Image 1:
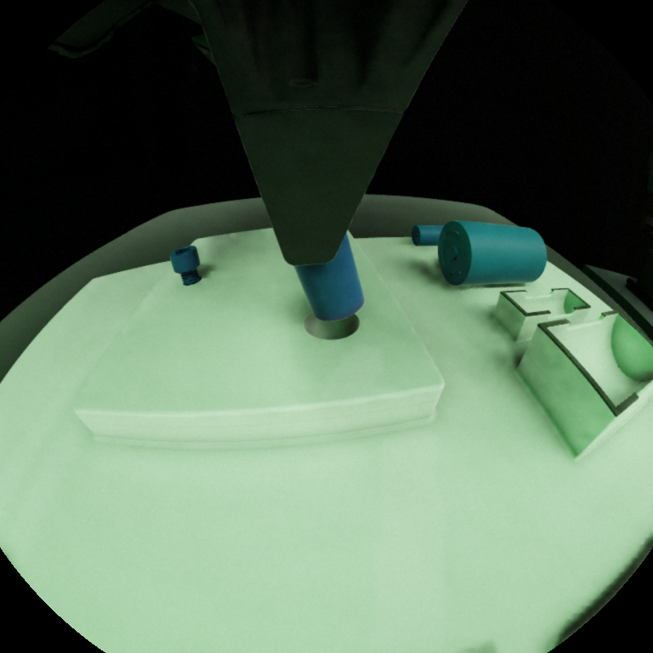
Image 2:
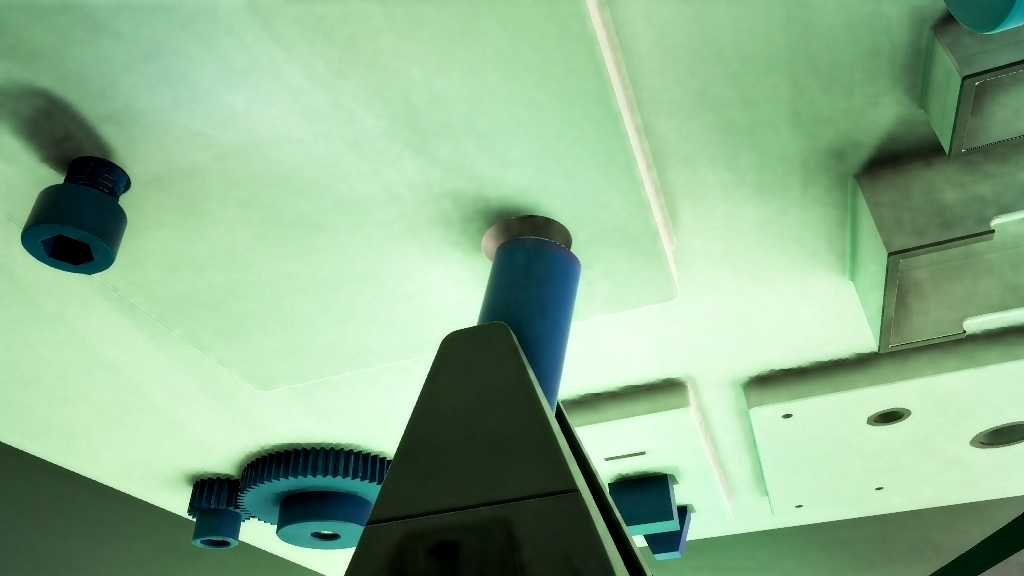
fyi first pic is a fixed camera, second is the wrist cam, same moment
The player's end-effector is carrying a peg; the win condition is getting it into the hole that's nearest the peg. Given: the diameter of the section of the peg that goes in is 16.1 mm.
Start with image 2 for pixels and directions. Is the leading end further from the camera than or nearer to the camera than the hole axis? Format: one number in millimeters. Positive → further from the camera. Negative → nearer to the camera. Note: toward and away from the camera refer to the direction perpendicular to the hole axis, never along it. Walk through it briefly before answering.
Image 2: leading end at [538, 260], hole at [526, 244]
Image 1: leading end at [338, 304], hole at [331, 321]
Let g be the gap along the axis, d the offset away from image 2's camera, and s the offset to the right in image 2
s ≈ 1.9 mm
In image 2 it looks 3.0 mm out along the axis: 0.78 g + 0.62 d - 0.01 s = 3.0
In image 1 it looks 5.0 mm out along the axis: 0.82 g - 0.57 d - 0.1 s = 5.0
Solving: g = 5.2 mm, d = -1.7 mm
Answer: -1.7
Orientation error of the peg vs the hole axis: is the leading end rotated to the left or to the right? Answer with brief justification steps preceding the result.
Leading end at [538, 260]
10 mm back along its center line: [528, 308]
If it were straight, that would be at [541, 306]
The difference has a component of 13.5 px to the left
At about 5.71 px/mm, that's 13.5 / 5.71 = 2.4 mm
Its back end leans asin(2.4 / 10) = 14° that way, so its leading end points to the right
Answer: Right
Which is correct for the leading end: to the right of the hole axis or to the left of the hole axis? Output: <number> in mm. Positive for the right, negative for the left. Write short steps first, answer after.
Leading end at [538, 260], hole at [526, 244]
Gap along the axis ≈ 5.2 mm
Pushed straight in, it lands at [536, 238]
Its miss has a component of 10.3 px to the right
Scale that way ≈ 5.33 px/mm
Offset = 10.3 / 5.33 = 1.9 mm
Answer: +1.9
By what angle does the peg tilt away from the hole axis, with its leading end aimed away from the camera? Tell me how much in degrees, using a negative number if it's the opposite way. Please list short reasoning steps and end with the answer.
Leading end at [538, 260]
10 mm back along its center line: [528, 308]
If it were straight, that would be at [541, 306]
The difference has a component of 2.4 px further from the camera
At about 3.16 px/mm, that's 2.4 / 3.16 = 0.8 mm
Its back end leans asin(0.8 / 10) = 5° that way, so its leading end points nearer to the camera
Answer: -5
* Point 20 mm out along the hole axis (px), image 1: [329, 260]
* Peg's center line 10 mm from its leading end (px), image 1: [329, 276]
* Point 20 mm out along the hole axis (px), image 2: [532, 335]
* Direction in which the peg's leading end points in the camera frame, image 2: [0.20, -0.85, 0.49]
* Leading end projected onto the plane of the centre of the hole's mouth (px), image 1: [338, 319]
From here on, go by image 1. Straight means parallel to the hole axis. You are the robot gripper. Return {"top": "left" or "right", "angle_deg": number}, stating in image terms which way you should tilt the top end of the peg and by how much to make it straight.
{"top": "right", "angle_deg": 14}
